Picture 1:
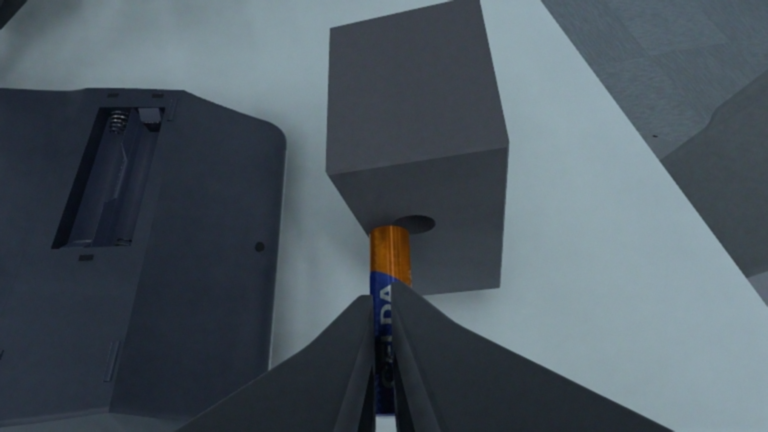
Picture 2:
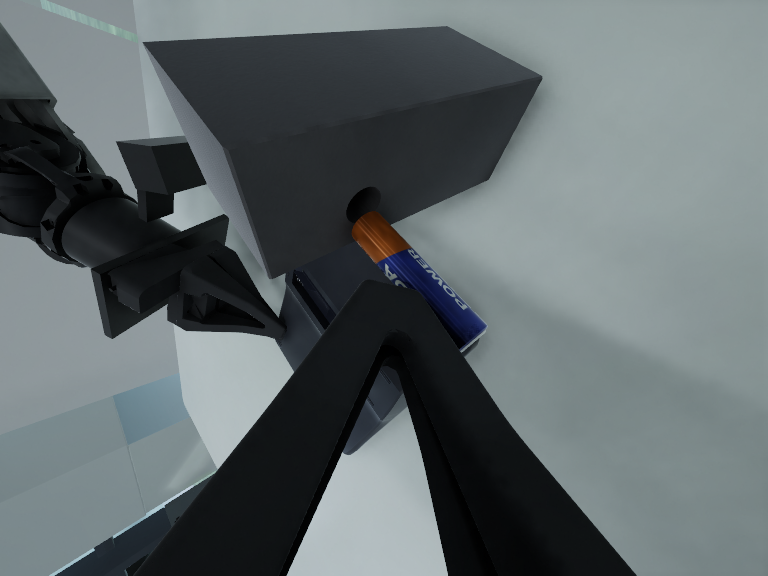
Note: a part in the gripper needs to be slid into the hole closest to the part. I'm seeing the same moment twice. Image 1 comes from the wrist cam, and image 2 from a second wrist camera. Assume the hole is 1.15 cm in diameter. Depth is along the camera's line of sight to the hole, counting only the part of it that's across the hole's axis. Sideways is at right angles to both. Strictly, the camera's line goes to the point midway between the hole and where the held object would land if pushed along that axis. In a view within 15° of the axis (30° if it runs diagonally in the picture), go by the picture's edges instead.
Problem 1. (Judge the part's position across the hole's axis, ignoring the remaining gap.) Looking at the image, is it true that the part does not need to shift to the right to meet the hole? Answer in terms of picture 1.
No
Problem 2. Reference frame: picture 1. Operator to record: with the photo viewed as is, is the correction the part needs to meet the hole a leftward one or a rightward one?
Rightward
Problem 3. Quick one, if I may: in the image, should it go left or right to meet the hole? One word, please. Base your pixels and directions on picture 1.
right
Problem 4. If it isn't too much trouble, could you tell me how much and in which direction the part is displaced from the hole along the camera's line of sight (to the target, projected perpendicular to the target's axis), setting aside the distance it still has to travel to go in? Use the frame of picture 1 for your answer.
1.6 mm away from the camera
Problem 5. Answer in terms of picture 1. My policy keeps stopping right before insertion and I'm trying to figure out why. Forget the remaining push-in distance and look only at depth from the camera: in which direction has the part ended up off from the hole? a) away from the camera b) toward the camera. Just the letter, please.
a
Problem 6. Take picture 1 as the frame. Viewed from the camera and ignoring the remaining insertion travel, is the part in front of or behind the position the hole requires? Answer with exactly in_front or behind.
behind
